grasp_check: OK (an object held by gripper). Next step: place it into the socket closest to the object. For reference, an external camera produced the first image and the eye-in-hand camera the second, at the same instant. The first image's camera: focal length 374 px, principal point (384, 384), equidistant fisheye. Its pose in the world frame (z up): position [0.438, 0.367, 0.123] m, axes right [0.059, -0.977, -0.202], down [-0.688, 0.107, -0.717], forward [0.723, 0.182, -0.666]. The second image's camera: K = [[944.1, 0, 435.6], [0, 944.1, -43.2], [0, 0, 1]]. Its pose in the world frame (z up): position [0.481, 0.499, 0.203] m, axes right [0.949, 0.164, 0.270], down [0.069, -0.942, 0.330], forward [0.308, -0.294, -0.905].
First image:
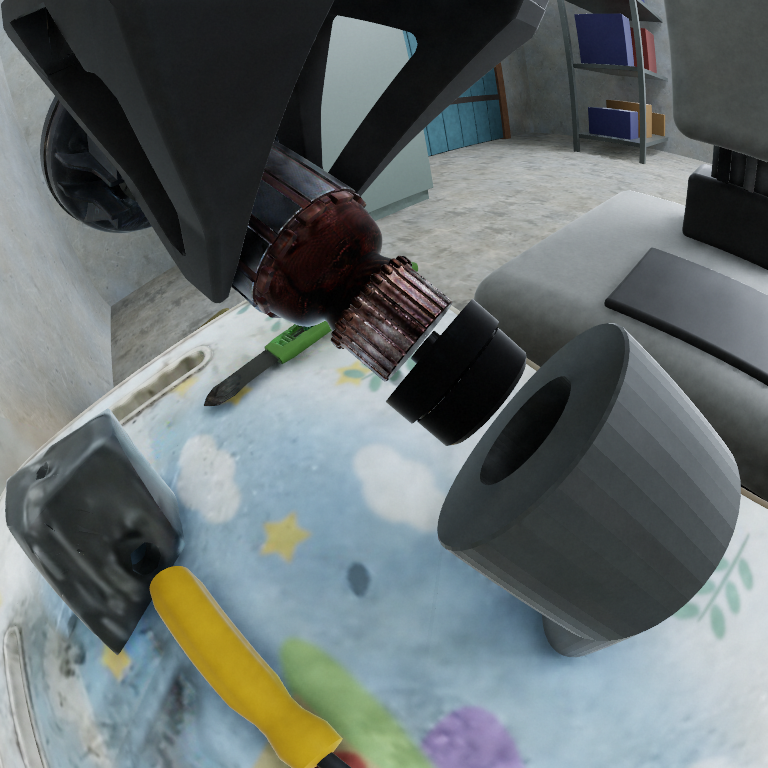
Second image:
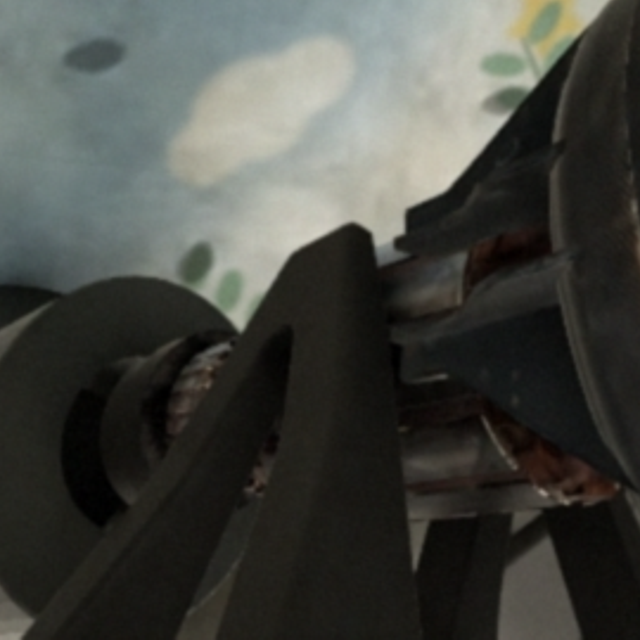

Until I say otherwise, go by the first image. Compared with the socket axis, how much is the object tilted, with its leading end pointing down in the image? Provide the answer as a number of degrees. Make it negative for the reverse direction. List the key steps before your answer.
Leading end at (488, 401)
50 mm back along its center line: (316, 258)
If it were straight, that would be at (312, 265)
The difference has a component of 8.0 px up in the image
At about 4.36 px/mm, that's 8.0 / 4.36 = 1.8 mm
Its back end leans asin(1.8 / 50) = 2° that way, so its leading end points down in the image
=> 2
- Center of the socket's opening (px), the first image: (523, 429)
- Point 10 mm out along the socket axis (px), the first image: (489, 401)
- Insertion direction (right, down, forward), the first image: [0.78, 0.62, -0.07]
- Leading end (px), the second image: (166, 431)
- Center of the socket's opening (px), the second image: (138, 441)
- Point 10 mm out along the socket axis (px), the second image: (166, 432)
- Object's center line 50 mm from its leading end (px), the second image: (338, 390)
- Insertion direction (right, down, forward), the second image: [-0.68, 0.45, 0.58]
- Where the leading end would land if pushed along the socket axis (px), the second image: (138, 439)
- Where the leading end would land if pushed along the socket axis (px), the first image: (523, 430)
